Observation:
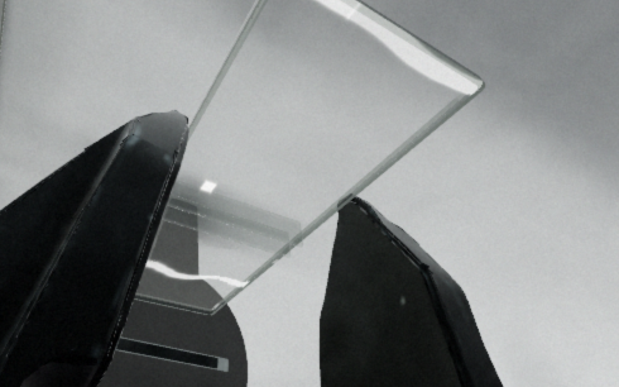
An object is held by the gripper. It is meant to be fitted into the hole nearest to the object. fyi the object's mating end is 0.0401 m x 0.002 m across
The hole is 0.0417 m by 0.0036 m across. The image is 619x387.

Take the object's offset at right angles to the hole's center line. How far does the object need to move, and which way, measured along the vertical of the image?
13 mm toward the bottom
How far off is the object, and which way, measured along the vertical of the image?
13 mm toward the top
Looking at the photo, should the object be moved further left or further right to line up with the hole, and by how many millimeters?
Further right, 6 mm
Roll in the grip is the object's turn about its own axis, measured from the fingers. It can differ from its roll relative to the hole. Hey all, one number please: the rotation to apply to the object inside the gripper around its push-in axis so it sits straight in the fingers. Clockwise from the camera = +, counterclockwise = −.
8°
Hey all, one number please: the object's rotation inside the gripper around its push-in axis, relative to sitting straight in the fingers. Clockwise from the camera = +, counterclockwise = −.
-8°
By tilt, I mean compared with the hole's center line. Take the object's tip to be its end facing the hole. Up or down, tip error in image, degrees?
Up 3°
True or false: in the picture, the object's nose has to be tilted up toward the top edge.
False
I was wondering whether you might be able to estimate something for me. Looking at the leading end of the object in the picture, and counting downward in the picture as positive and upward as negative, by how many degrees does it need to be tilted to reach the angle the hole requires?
+3°
